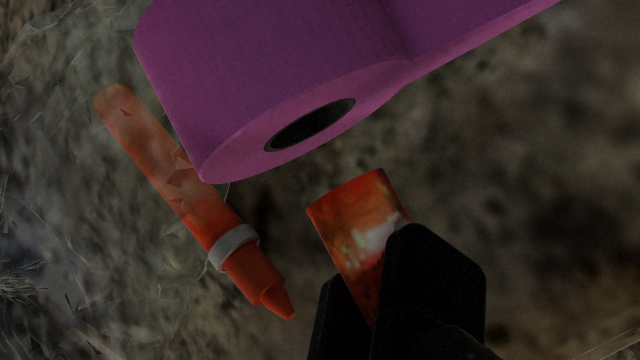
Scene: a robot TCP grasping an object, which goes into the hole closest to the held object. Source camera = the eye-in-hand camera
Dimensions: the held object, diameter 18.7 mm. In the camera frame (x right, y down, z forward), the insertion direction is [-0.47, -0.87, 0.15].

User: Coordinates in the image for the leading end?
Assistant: [344, 189]

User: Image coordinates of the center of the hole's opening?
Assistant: [309, 125]

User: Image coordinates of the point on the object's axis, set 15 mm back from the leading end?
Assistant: [378, 252]

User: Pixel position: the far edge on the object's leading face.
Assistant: [347, 194]

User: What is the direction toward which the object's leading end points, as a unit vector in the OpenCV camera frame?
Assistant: [-0.47, -0.87, 0.15]

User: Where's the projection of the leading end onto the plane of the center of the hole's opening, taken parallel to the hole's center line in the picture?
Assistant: [308, 123]

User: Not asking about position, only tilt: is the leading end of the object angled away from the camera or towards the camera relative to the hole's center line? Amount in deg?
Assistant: 0°
